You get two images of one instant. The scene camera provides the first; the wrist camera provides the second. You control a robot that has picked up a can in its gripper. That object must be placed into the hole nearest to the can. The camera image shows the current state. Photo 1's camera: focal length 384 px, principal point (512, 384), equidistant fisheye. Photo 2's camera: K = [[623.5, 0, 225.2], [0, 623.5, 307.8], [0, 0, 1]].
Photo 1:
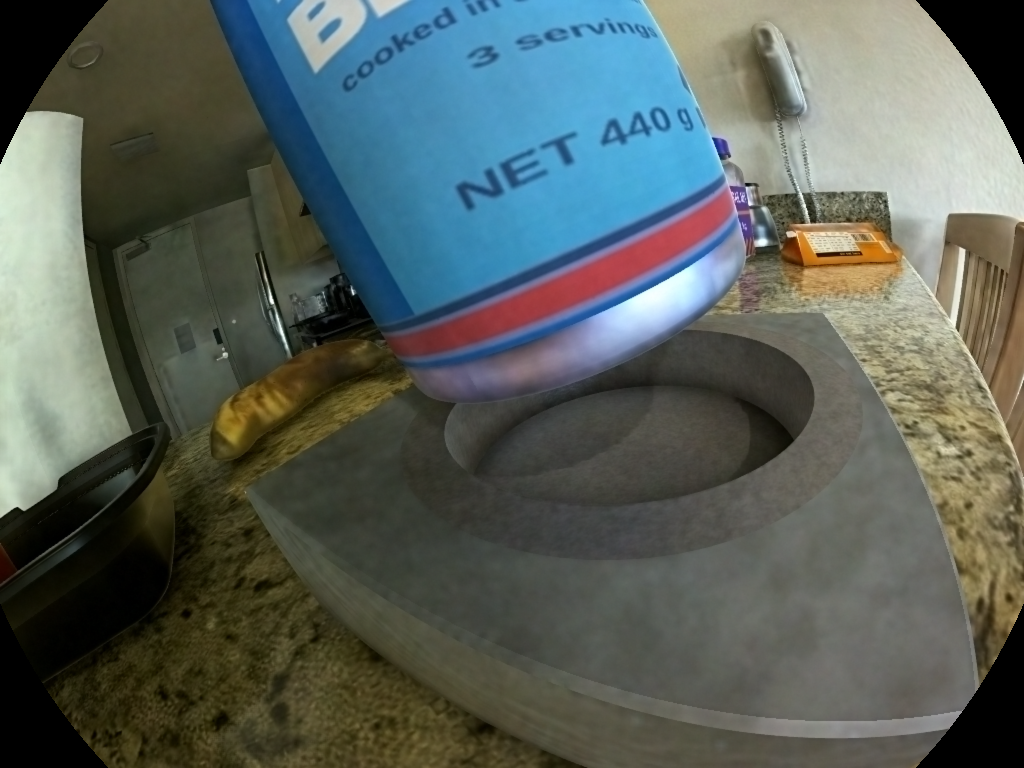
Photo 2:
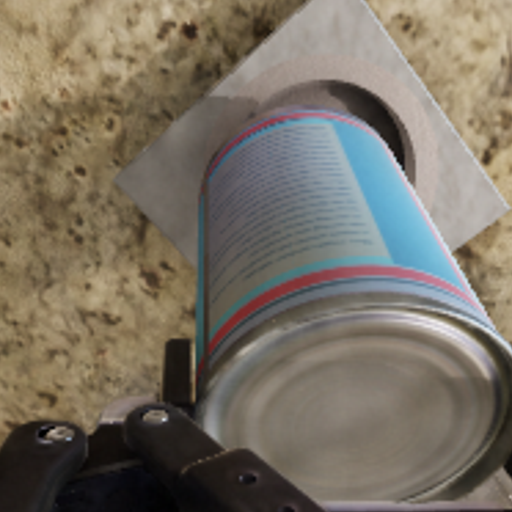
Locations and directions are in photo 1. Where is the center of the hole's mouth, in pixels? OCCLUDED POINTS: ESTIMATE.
(625, 382)
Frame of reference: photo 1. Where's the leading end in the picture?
(572, 297)
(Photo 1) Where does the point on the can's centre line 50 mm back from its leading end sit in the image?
(462, 80)
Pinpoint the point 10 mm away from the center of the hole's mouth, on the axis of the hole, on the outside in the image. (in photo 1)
(619, 334)
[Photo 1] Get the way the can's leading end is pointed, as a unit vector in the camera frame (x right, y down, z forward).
[0.44, 0.80, 0.41]
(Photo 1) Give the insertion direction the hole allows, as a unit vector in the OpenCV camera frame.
[0.22, 0.91, 0.34]
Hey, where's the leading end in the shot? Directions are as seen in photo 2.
(297, 200)
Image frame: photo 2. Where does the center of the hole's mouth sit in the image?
(319, 180)
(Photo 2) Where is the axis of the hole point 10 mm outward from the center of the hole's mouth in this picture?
(322, 186)
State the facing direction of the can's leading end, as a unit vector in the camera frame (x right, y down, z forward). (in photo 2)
[-0.03, -0.60, 0.80]
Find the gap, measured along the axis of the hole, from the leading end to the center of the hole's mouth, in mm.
17.4 mm
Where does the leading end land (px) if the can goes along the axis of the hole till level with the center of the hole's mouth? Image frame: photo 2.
(293, 190)
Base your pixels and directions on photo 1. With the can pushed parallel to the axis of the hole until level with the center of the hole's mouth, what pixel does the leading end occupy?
(587, 375)
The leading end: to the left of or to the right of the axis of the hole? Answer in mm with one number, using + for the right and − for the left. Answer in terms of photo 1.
-7.9
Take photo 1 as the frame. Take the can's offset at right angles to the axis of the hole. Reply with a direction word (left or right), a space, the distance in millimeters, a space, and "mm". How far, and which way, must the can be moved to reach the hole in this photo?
right 7.9 mm
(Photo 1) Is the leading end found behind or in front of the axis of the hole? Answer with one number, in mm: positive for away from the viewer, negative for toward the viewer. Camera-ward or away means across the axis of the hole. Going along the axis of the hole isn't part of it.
7.1
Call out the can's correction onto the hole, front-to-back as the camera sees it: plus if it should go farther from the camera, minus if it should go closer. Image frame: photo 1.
-7.1 mm
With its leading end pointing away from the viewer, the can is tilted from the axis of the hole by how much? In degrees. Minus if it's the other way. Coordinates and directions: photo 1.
9
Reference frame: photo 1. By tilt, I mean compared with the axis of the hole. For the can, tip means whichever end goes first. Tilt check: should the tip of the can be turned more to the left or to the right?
left
